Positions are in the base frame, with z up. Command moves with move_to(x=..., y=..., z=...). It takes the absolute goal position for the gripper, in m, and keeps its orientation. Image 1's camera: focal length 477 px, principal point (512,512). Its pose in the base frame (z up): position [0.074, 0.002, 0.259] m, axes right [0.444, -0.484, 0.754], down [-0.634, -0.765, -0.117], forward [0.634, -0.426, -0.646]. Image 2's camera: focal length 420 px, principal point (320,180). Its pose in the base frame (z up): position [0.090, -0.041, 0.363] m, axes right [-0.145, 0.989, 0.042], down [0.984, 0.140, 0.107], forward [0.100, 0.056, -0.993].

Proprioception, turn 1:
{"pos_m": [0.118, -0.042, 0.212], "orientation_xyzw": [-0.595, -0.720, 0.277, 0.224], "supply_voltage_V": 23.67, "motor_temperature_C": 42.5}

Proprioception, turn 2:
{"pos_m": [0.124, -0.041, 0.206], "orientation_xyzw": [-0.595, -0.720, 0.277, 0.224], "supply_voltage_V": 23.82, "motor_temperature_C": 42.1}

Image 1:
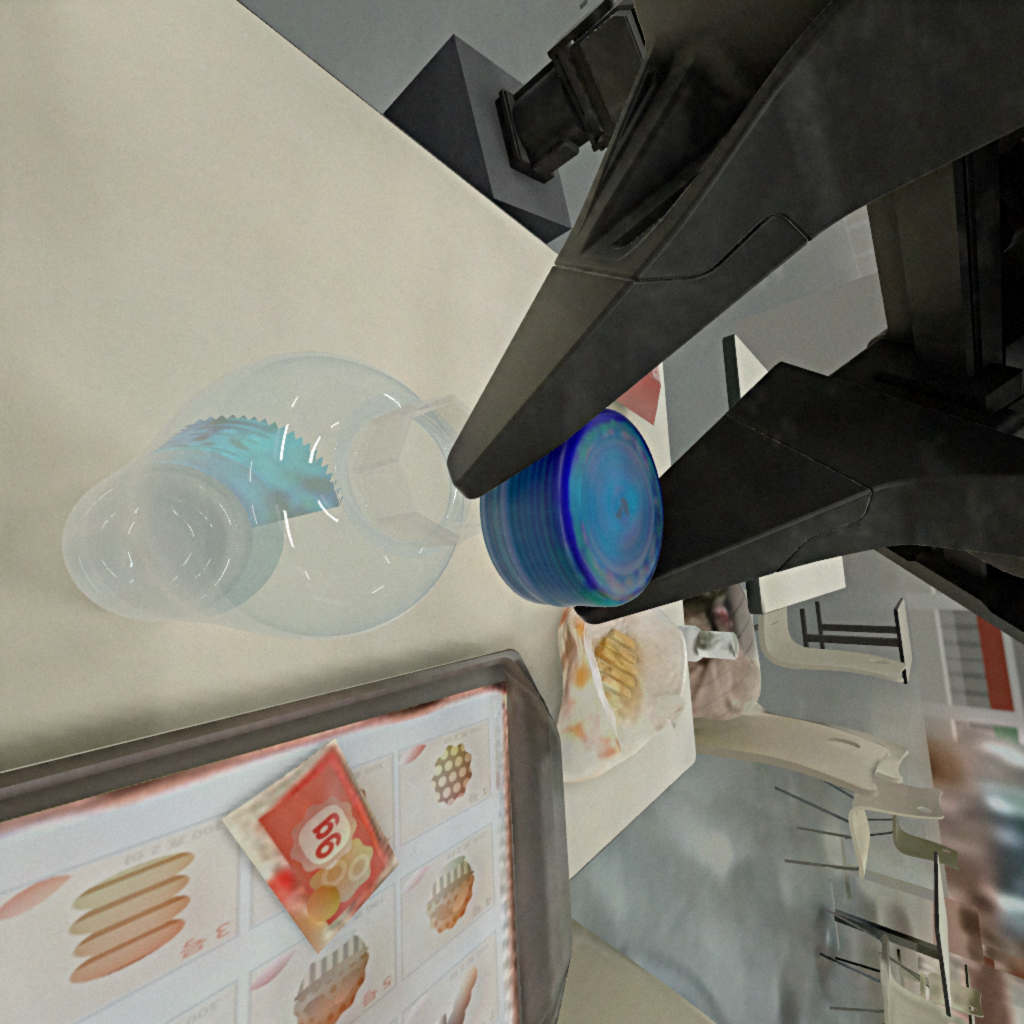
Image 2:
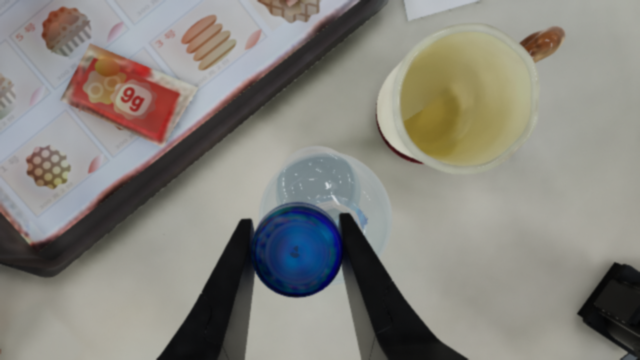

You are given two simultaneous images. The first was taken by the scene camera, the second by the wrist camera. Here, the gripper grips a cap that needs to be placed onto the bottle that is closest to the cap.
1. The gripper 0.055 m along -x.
move_to(x=0.069, y=-0.041, z=0.206)
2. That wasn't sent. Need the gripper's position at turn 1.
[0.118, -0.042, 0.212]
